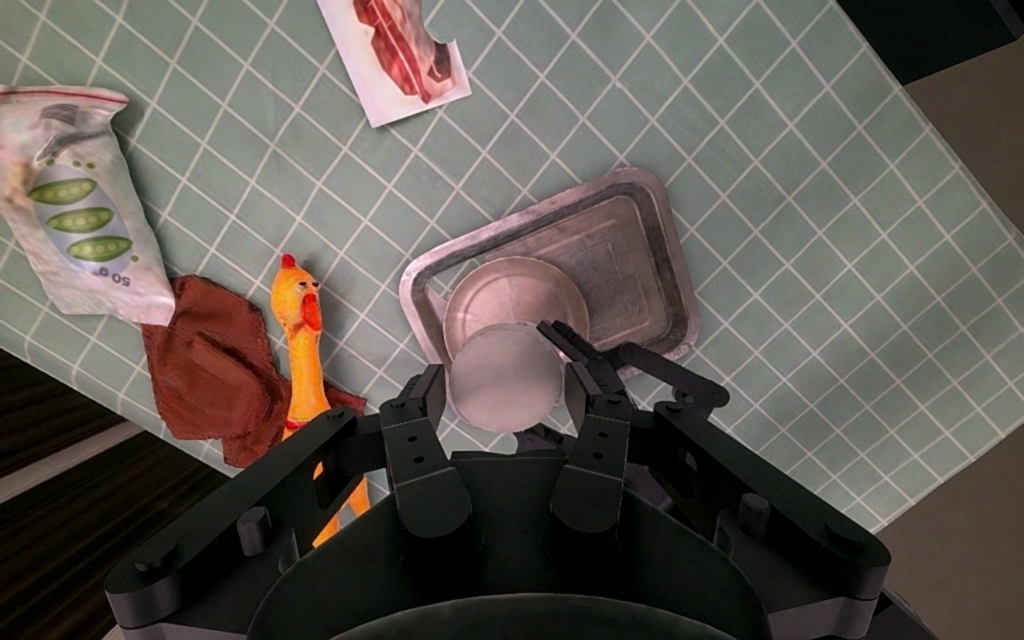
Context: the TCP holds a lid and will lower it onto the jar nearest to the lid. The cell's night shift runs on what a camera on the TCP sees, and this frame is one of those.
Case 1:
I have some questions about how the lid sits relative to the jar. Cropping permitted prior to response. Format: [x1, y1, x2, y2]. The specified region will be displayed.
[420, 250, 600, 430]
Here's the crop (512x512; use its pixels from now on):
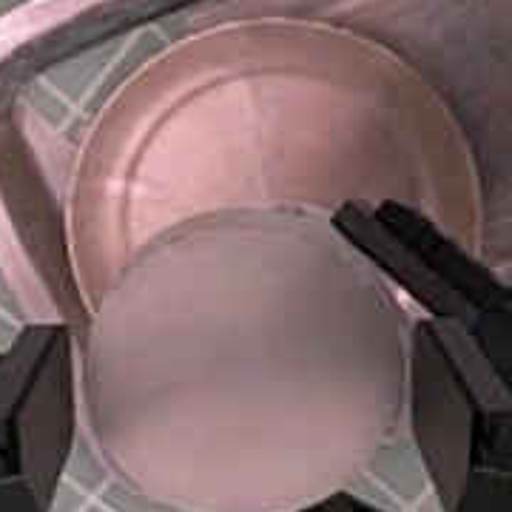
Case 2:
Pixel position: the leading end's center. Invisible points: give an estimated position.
[252, 357]
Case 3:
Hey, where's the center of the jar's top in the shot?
[291, 369]
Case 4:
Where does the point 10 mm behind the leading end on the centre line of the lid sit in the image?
[253, 382]
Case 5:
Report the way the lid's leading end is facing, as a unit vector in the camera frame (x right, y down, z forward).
[-0.03, -0.24, 0.97]
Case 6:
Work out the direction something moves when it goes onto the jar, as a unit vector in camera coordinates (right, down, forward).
[-0.01, -0.24, 0.97]
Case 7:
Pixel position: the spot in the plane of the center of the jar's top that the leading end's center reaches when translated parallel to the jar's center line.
[252, 325]
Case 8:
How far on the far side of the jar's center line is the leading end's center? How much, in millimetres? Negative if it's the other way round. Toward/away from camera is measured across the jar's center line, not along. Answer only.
-9.8
